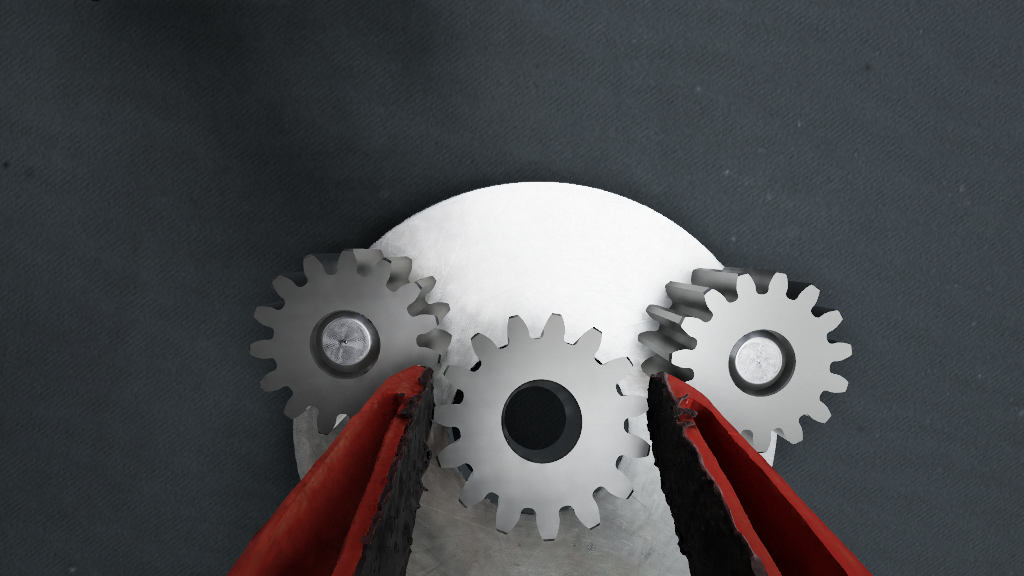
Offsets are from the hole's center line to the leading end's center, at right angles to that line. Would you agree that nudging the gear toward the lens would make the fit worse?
Yes

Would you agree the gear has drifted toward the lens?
Yes

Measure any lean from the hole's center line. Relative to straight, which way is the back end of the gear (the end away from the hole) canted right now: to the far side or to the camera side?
Camera side

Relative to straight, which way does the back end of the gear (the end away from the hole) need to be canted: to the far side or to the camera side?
Far side
